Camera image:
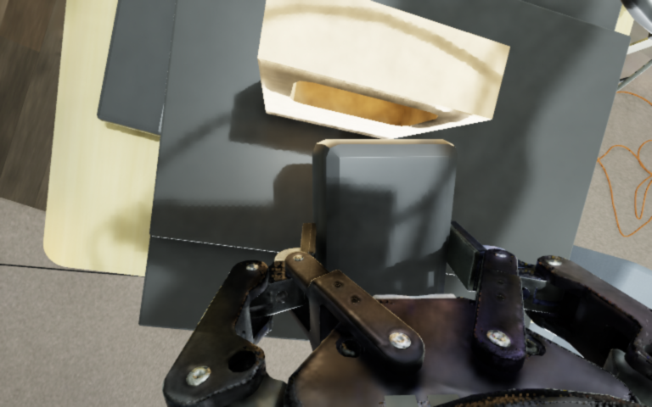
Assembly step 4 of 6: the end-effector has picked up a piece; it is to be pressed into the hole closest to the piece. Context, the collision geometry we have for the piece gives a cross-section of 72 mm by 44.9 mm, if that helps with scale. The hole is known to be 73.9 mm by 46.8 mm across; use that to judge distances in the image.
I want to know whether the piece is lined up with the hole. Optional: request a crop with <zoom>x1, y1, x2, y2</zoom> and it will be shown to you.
<zoom>170, 60, 500, 390</zoom>
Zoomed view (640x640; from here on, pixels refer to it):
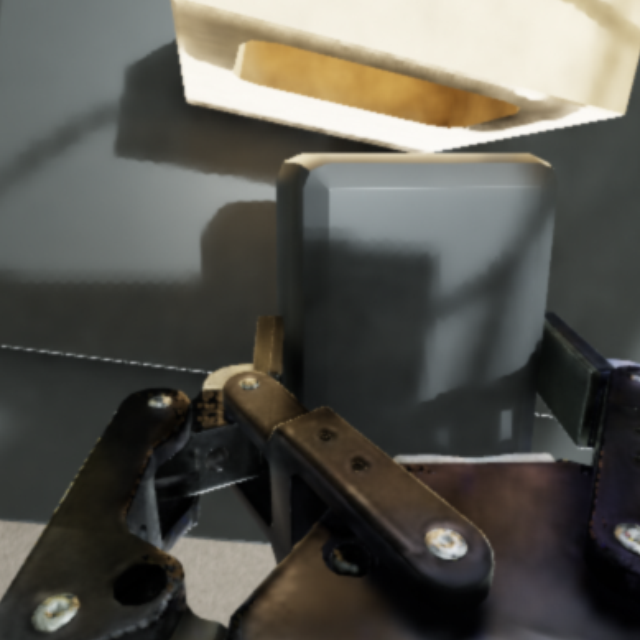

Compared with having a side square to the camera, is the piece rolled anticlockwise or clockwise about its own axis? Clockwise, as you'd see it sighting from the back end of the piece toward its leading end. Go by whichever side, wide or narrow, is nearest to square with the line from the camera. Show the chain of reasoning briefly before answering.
Across its leading end, its midline runs from [297, 153] to [511, 153]
Square to the camera, that would run from [298, 153] to [527, 153]
So it's rolled about 21° clockwise
=> clockwise

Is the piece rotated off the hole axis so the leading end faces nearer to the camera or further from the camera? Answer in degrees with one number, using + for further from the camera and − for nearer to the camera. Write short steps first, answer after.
If it were straight, the piece would be seen about 82° from end-on
It's seen about 90° from end-on
Its back end leans 90 - 82 = 8° further from the camera, so its leading end points nearer to the camera
=> -8

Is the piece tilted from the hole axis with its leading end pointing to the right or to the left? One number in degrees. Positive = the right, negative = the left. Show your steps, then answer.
Leading end at [408, 153]
50 mm back along its center line: [401, 322]
If it were straight, that would be at [373, 324]
The difference has a component of 28.9 px to the right
At about 3.4 px/mm, that's 28.9 / 3.4 = 8.5 mm
Its back end leans asin(8.5 / 50) = 10° that way, so its leading end points to the left
=> -10

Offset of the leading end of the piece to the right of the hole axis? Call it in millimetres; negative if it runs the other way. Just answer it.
14.5

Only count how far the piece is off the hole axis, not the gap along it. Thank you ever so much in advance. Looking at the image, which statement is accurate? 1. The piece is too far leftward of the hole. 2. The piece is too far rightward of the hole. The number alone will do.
2

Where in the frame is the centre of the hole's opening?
[367, 92]

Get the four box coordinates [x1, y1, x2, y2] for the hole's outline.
[231, 34, 534, 130]

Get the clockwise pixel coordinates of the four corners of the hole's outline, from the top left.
[242, 34], [534, 108], [450, 130], [231, 78]

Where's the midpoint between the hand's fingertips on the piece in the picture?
[398, 336]

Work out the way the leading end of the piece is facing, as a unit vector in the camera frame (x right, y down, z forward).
[0.00, -0.97, -0.22]

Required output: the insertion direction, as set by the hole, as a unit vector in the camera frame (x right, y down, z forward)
[0.18, -0.98, -0.11]

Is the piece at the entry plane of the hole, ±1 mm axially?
no

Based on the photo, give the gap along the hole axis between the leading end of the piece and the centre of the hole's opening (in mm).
14.2 mm

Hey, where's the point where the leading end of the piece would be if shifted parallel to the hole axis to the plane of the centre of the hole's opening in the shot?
[418, 102]
